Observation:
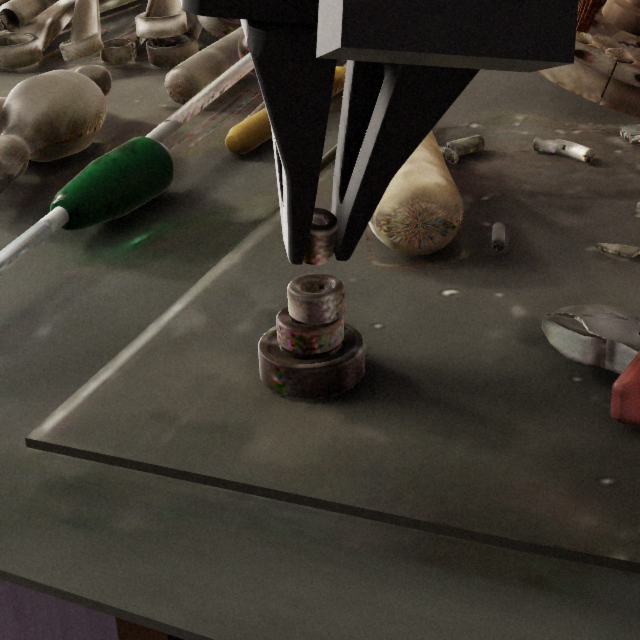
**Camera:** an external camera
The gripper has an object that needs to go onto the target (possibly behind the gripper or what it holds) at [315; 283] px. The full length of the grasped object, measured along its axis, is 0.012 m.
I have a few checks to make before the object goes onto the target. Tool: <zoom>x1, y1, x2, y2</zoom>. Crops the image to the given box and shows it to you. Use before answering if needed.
<zoom>230, 190, 370, 330</zoom>
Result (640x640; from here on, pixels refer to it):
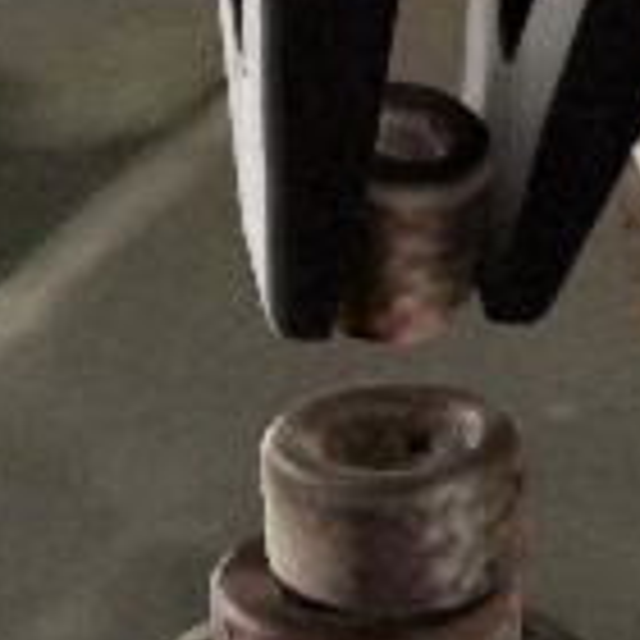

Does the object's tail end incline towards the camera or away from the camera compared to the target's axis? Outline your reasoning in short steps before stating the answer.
If it were straight, the object would be seen about 66° from end-on
It's seen about 52° from end-on
Its tail end leans 66 - 52 = 14° towards the camera, so its bottom points away from the camera
So: towards

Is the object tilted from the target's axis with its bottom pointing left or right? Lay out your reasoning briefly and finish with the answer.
Bottom at (378, 293)
10 mm back along its center line: (401, 162)
If it were straight, that would be at (371, 141)
The difference has a component of 29.2 px right
At about 16.71 px/mm, that's 29.2 / 16.71 = 1.7 mm
Its tail end leans asin(1.7 / 10) = 10° that way, so its bottom points left
So: left

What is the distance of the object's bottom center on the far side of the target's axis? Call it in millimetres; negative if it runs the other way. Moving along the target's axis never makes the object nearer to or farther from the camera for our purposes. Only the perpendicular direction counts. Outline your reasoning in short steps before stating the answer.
Bottom at (378, 293), target at (391, 429)
Gap along the axis ≈ 7.9 mm
Pushed straight on, it lands at (384, 410)
Its miss has a component of 19.2 px away from the camera
Scale that way ≈ 7.09 px/mm
Offset = 19.2 / 7.09 = 2.7 mm
So: 2.7

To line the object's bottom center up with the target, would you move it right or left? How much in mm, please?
0.4 mm right

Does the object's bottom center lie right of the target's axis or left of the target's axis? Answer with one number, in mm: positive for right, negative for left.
-0.4

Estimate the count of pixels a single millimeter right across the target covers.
16.4

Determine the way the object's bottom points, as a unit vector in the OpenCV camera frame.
[-0.14, 0.75, 0.65]
